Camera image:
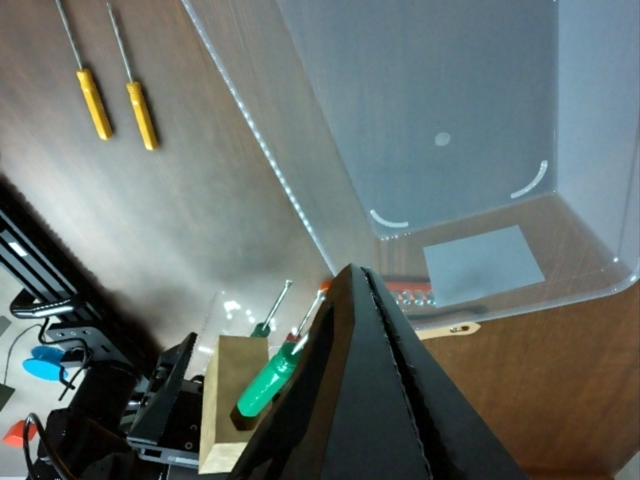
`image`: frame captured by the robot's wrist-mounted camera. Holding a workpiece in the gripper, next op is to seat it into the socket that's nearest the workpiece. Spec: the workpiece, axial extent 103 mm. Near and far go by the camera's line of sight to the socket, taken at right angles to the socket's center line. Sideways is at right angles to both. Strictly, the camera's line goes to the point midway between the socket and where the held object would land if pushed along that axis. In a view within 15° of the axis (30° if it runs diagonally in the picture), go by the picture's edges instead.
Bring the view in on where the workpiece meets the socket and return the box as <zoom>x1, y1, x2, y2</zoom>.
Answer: <zoom>190, 350, 290, 450</zoom>
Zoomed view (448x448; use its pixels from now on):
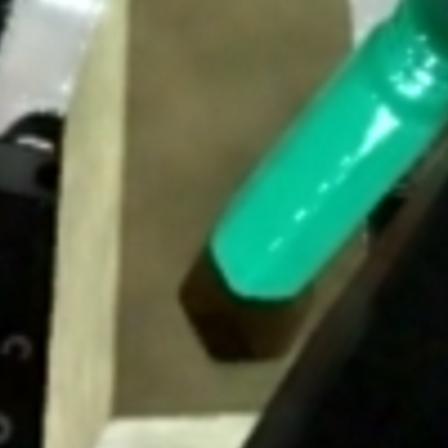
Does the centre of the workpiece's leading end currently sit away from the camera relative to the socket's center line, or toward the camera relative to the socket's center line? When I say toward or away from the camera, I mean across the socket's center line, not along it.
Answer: Toward
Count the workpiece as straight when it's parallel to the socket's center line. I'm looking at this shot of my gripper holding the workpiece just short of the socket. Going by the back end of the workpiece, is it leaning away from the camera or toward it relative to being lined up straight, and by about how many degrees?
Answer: Away from the camera, 4°
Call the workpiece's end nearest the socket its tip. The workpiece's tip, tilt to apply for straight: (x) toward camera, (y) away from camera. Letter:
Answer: y
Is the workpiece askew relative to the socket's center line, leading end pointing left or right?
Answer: Left
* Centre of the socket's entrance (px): (247, 293)
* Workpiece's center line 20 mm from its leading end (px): (327, 170)
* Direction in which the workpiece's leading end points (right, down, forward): [-0.46, 0.67, 0.58]
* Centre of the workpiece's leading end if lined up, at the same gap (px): (279, 242)
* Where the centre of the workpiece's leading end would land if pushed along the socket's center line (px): (227, 304)
